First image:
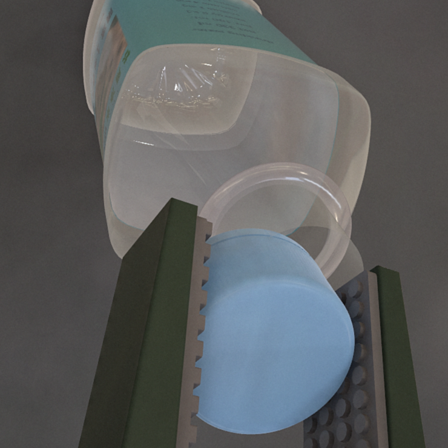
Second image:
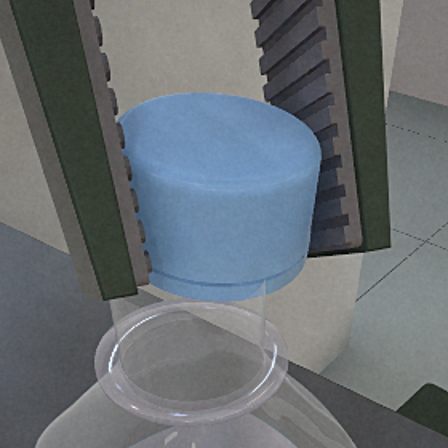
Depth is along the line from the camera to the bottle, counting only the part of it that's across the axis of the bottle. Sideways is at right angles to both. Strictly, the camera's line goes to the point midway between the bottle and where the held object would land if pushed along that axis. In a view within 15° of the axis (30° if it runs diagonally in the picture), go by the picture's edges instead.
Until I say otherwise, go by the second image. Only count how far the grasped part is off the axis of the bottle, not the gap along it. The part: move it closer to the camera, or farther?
Closer

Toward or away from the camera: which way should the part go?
Toward the camera

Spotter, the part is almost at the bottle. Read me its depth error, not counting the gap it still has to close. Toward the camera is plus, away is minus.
-10 mm

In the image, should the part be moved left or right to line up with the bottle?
Left

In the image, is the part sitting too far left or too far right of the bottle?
Right

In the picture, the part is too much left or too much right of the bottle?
Too much right

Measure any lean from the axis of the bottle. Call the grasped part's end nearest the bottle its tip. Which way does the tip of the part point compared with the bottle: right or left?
Left

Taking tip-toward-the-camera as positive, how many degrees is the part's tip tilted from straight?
-3 degrees
